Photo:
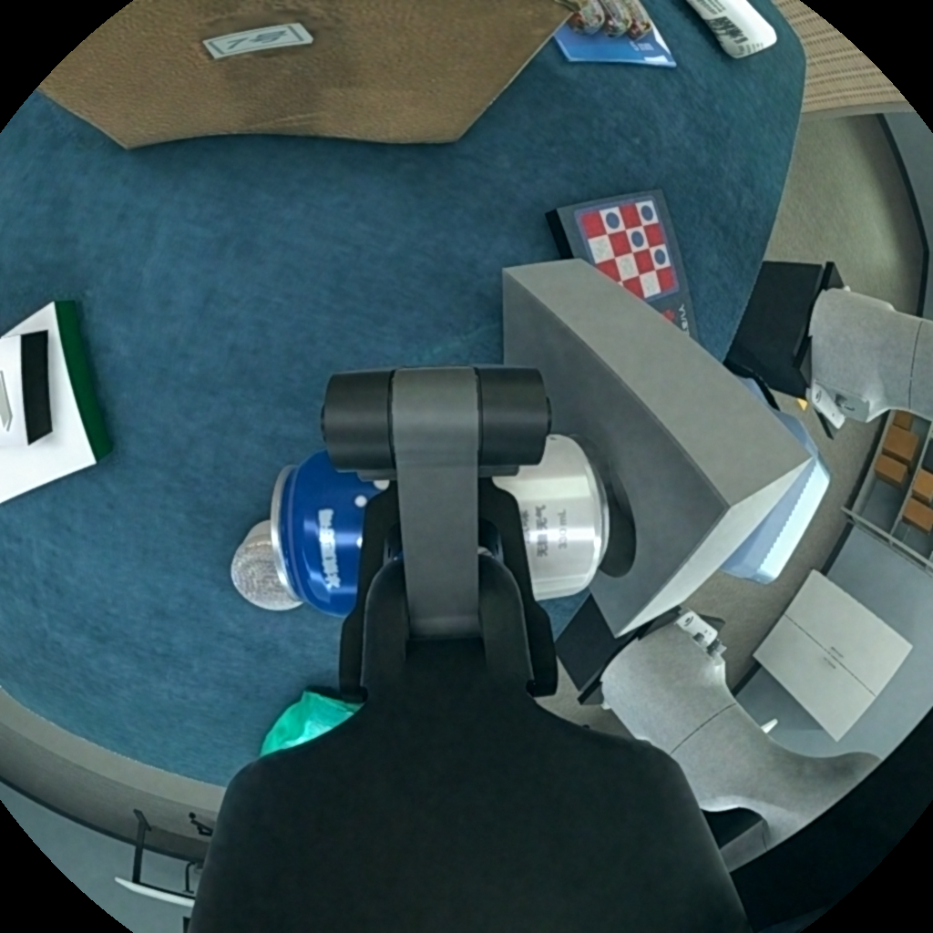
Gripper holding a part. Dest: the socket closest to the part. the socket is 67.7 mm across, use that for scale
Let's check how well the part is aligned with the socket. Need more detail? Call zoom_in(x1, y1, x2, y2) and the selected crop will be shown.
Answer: zoom_in(200, 250, 720, 770)
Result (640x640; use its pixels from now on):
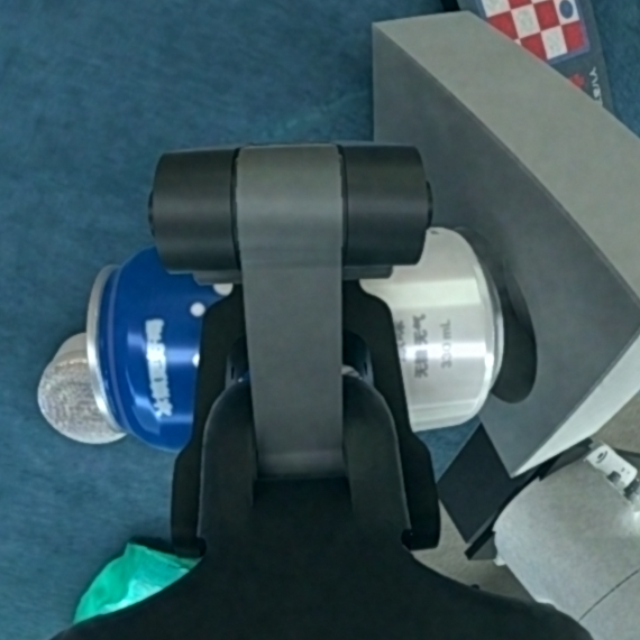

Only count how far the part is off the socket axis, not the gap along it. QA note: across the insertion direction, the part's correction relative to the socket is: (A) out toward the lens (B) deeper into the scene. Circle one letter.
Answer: B

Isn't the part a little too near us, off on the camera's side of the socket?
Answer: Yes

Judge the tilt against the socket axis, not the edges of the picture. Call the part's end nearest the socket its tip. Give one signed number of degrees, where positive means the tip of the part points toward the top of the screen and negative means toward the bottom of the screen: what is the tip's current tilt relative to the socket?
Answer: -14

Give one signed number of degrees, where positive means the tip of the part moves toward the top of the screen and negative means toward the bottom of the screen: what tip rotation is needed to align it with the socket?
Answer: 14
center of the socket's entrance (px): (482, 317)
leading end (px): (469, 323)
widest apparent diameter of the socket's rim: 186 px
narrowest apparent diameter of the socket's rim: 78 px
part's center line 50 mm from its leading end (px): (321, 337)
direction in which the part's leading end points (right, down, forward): [0.99, -0.06, 0.14]
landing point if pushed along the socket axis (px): (495, 313)
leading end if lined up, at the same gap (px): (457, 326)
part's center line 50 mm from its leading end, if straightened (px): (328, 375)
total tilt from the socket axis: 14°
